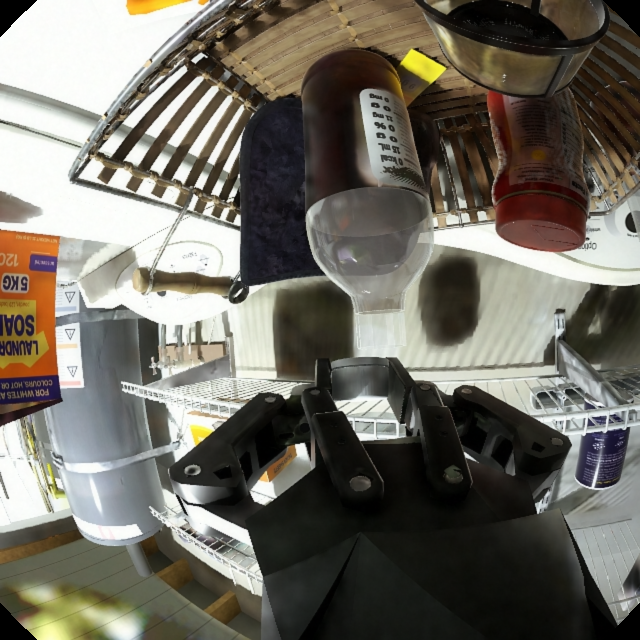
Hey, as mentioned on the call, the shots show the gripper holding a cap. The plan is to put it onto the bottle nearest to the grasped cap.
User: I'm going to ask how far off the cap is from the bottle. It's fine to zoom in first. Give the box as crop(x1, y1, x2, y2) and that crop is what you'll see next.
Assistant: crop(290, 320, 460, 490)
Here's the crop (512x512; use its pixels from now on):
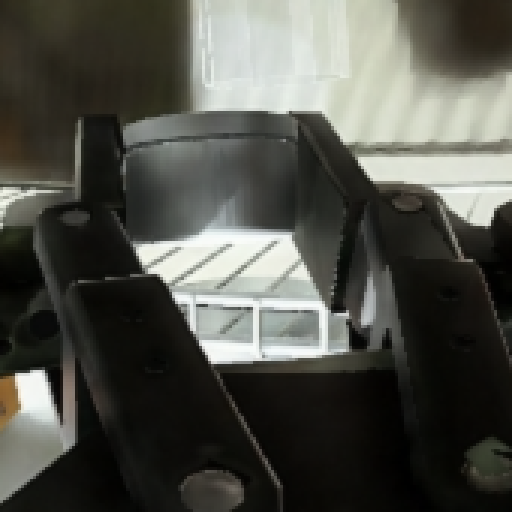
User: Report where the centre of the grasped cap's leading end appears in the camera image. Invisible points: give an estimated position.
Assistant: [209, 126]
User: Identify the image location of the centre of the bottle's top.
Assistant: [275, 81]
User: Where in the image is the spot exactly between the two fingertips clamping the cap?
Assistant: [201, 158]
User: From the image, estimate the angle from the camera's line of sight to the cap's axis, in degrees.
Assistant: 81
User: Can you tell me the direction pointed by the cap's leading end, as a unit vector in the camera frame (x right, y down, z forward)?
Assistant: [-0.03, -0.95, 0.30]
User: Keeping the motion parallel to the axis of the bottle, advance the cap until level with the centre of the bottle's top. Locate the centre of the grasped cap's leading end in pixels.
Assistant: [207, 84]
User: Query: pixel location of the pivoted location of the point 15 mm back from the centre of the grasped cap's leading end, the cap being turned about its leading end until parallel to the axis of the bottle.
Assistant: [214, 208]
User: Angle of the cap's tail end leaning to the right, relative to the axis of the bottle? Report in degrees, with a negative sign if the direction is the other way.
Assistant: 0
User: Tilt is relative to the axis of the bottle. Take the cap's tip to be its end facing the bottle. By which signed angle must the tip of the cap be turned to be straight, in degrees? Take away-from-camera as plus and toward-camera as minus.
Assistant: -15°
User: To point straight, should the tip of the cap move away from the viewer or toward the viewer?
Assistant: toward
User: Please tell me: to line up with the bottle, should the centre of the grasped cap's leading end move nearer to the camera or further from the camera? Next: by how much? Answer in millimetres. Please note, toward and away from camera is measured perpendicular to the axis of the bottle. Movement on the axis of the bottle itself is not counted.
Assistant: Hard to tell from this view: probably between 27 mm nearer and 1 mm further. I'd look again from closer, or from another side.
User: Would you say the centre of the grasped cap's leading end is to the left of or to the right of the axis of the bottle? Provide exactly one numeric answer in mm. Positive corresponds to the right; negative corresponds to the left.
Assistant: -12
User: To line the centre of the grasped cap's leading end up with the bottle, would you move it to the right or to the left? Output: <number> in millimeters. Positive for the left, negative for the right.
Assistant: -12
